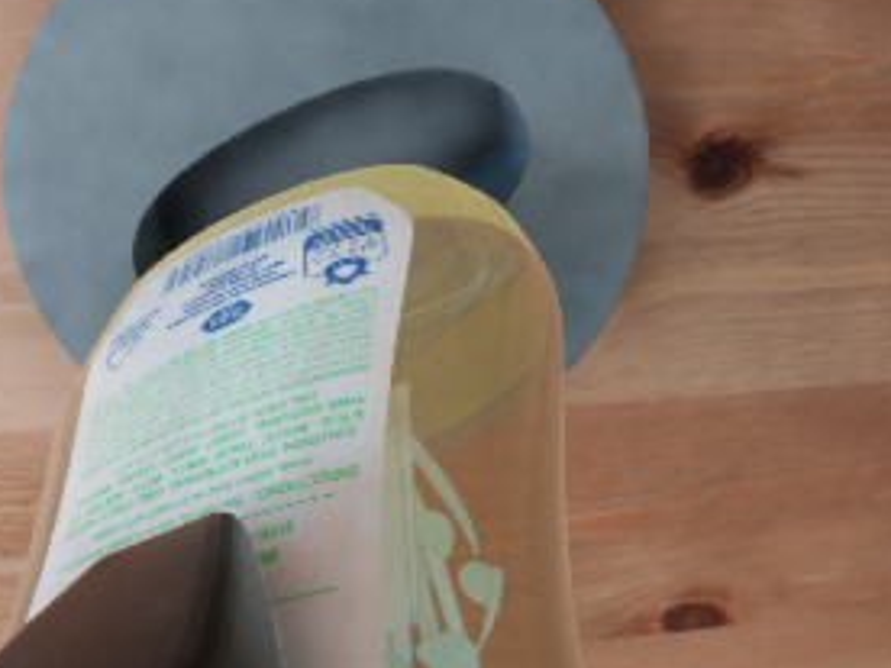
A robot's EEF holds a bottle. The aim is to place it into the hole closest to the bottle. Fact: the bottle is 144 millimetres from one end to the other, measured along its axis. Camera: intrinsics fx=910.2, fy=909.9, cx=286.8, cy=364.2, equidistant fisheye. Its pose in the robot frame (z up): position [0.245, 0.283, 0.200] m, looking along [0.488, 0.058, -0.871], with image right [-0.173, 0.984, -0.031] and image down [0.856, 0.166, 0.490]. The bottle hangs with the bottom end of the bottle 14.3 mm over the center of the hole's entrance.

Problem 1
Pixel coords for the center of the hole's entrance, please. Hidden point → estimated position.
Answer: [326, 203]
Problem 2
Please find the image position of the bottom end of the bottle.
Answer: [302, 291]
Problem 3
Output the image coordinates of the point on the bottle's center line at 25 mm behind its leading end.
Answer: [298, 363]
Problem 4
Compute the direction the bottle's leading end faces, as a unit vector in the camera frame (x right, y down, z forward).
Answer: [0.04, -0.50, 0.86]
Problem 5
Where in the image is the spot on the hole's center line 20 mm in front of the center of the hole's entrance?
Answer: [328, 244]
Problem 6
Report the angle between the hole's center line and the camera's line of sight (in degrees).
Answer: 19.2
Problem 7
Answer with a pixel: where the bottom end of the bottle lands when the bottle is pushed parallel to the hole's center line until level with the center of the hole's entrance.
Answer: [303, 258]
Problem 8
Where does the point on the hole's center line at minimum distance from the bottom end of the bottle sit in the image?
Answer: [327, 231]
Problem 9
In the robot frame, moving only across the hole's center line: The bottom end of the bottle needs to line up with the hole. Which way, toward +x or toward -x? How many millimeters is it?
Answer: 11.5 mm -x
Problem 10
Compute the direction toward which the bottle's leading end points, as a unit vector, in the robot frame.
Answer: [-0.01, 0.01, -1.00]
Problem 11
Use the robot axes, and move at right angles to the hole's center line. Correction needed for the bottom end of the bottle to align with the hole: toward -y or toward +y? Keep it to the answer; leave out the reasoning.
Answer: +y
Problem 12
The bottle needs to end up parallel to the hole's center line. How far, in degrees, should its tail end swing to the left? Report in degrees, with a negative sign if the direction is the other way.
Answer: -0.6
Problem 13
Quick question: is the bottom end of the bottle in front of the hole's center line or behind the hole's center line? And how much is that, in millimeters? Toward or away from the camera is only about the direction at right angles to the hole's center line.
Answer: 11.0 mm behind
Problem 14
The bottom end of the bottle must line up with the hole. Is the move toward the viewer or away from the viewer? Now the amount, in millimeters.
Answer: 11.0 mm toward
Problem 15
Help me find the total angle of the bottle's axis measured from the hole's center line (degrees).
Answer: 0.9
